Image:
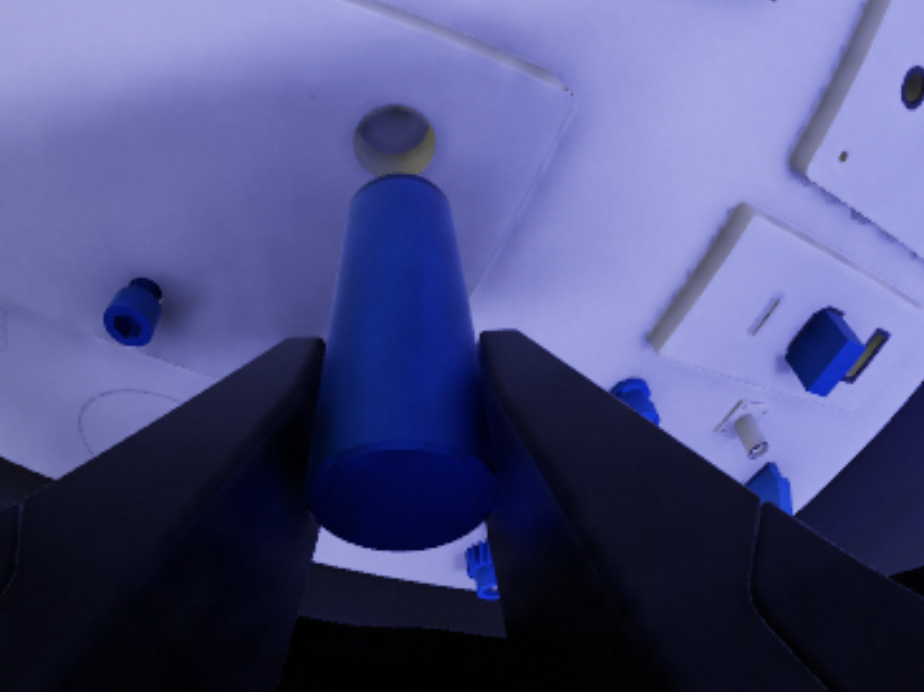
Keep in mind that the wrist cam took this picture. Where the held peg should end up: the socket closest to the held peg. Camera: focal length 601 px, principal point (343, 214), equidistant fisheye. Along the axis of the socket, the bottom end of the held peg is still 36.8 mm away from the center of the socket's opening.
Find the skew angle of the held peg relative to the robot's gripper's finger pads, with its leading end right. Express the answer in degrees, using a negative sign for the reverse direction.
-2
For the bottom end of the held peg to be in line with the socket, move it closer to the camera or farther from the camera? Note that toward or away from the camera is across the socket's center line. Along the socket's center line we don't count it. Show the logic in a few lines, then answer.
Leading end at (399, 221), socket at (394, 144)
Gap along the axis ≈ 36.8 mm
Pushed straight in, it lands at (396, 132)
Its miss has a component of 11.3 px closer to the camera
Scale that way ≈ 4.55 px/mm
Offset = 11.3 / 4.55 = 2.5 mm
Answer: Farther
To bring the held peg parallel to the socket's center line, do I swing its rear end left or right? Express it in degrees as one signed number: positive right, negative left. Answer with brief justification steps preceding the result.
Leading end at (399, 221)
30 mm back along its center line: (401, 353)
If it were straight, that would be at (403, 358)
The difference has a component of 2.4 px left
At about 9.38 px/mm, that's 2.4 / 9.38 = 0.3 mm
Its rear end leans asin(0.3 / 30) = 1° that way, so its leading end points right
Answer: +1
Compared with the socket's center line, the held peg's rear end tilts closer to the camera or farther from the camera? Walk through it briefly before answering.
If it were straight, the held peg would be seen about 29° from end-on
It's seen about 28° from end-on
Its rear end leans 29 - 28 = 1° closer to the camera, so its leading end points farther from the camera
Answer: Closer
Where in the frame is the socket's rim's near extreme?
(392, 104)
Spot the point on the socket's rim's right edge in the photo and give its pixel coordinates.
(435, 142)
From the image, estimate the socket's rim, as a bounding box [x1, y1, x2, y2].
[353, 105, 435, 180]
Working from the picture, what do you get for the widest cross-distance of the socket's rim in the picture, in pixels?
82 px
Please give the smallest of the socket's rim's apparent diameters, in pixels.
75 px
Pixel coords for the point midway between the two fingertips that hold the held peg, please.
(416, 360)
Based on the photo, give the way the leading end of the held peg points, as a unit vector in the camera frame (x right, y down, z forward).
[0.07, -0.46, 0.89]
